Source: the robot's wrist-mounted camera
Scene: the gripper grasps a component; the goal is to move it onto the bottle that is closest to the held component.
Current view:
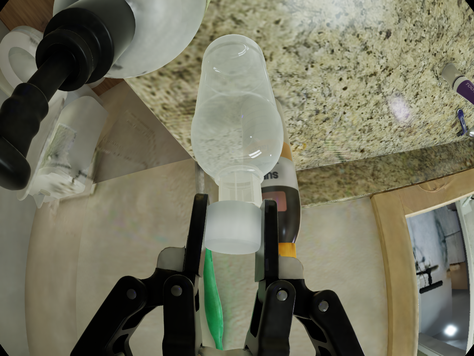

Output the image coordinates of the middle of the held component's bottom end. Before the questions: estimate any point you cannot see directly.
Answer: (234, 213)

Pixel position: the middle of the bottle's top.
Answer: (240, 209)

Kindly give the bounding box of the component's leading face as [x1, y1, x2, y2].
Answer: [206, 199, 262, 223]

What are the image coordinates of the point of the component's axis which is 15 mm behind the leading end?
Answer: (232, 240)

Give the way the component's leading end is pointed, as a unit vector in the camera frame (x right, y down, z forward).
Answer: [0.05, -0.83, 0.56]

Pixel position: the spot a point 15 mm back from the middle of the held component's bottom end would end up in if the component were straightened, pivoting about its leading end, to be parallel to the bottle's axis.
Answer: (234, 241)

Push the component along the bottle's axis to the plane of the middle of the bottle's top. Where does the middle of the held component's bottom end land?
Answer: (233, 208)

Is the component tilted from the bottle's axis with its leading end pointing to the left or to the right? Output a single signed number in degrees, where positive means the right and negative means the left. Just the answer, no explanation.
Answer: 4.9

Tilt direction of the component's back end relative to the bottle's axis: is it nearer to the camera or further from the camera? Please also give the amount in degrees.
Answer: Nearer, 6.4°

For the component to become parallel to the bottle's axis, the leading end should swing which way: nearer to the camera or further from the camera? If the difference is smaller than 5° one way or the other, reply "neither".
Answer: Nearer

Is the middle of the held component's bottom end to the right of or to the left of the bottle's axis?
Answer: Left

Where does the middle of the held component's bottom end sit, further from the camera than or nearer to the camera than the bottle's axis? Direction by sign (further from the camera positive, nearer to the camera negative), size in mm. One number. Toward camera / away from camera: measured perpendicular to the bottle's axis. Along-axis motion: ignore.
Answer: -1.9
